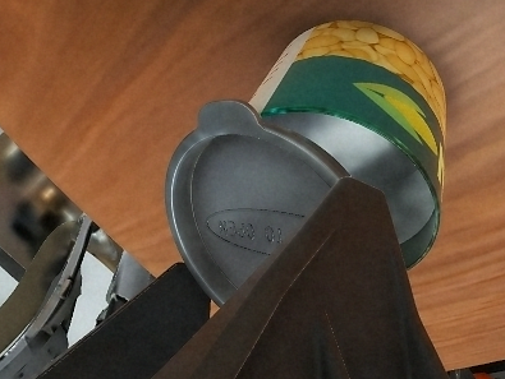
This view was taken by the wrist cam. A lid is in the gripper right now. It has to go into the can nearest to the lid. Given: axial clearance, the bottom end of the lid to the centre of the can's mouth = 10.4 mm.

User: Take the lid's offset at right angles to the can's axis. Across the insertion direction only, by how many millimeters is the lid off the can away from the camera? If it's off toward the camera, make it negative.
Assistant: +3 mm

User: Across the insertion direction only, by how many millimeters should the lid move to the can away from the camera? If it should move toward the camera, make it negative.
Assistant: -3 mm
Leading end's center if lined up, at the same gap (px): (310, 238)
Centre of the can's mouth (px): (320, 210)

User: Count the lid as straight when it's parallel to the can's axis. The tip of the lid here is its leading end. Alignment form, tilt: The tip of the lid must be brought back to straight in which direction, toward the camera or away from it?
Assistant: The tip must be brought back 7.9° toward the camera.

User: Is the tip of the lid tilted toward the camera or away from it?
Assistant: away

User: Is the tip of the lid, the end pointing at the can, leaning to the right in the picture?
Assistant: Yes

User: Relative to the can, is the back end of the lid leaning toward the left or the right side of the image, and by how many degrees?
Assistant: Toward the left side, 18.0 degrees
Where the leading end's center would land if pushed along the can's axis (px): (289, 205)
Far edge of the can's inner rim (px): (292, 271)
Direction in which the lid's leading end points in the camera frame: [0.58, -0.35, 0.74]
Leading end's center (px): (277, 232)
